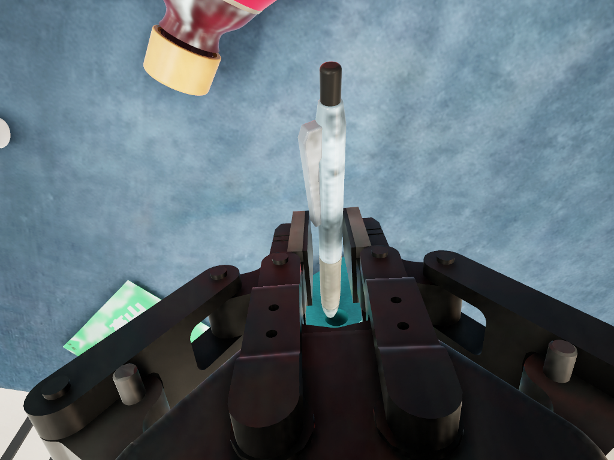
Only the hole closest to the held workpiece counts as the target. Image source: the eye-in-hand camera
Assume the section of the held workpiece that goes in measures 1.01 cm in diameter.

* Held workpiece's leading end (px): [330, 314]
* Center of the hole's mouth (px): [336, 317]
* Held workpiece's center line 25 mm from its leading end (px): [330, 290]
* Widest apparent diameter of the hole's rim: 24 px
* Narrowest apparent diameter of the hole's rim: 17 px
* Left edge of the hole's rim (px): [324, 317]
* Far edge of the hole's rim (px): [335, 308]
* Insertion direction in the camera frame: [0.08, 0.84, 0.54]
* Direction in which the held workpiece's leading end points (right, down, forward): [0.04, 0.65, 0.76]
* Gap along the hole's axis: 1.8 mm
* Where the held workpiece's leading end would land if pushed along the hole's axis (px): [330, 316]
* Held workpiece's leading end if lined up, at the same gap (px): [336, 314]
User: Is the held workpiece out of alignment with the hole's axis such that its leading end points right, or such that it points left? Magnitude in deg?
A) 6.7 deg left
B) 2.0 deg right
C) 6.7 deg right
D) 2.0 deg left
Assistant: D
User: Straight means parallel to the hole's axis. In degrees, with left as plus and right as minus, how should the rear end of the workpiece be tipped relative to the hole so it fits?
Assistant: +2.0°
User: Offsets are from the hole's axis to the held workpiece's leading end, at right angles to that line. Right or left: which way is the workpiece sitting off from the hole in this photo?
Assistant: left
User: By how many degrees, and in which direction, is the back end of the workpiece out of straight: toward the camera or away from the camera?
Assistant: 16.5°, toward the camera
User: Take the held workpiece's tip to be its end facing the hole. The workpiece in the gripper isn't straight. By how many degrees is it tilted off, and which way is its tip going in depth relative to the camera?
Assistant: 16.5°, tip away from the camera
